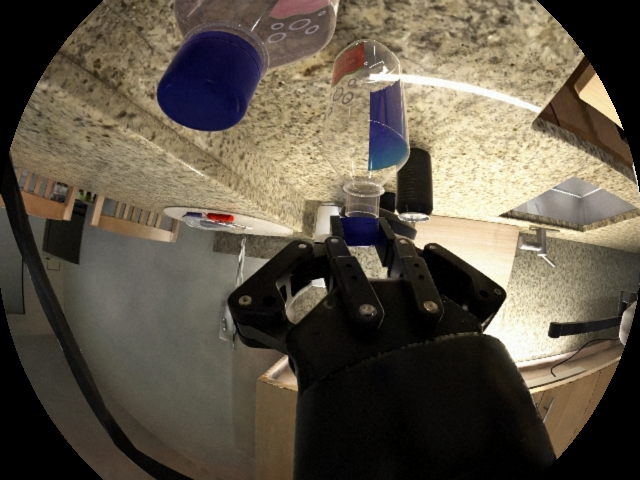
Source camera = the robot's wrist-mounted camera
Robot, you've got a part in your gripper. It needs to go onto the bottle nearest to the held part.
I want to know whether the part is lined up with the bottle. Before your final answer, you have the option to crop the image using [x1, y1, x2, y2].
[320, 170, 420, 270]
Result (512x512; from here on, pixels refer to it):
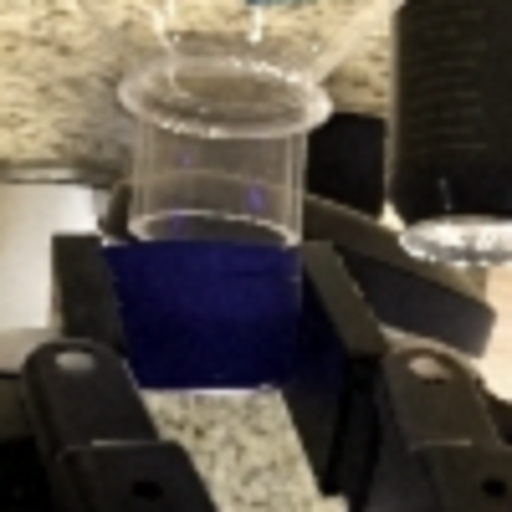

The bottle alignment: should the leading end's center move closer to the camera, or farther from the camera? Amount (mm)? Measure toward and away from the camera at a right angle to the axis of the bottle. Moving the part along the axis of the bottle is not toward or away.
Hard to tell from this view: probably between 8 mm closer and 6 mm farther. A closer look or another angle would help.

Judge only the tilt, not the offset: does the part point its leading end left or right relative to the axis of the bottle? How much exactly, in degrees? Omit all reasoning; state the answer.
left, 4 degrees

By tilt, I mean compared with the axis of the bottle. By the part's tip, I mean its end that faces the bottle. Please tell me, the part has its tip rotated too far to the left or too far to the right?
Too far to the left.

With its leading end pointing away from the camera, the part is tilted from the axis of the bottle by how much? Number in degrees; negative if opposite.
-7

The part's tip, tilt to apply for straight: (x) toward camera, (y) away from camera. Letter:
y

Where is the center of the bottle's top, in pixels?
[214, 235]

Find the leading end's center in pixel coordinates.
[197, 251]

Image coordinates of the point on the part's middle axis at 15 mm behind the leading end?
[195, 355]

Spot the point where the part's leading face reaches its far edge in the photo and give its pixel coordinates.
[196, 260]

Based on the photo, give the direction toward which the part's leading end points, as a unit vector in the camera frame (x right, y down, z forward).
[0.03, -1.00, 0.00]

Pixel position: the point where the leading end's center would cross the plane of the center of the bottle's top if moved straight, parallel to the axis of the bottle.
[199, 230]

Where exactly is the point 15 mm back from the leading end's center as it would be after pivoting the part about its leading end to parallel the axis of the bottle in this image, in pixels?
[188, 354]

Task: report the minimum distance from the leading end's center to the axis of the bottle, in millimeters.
3 mm
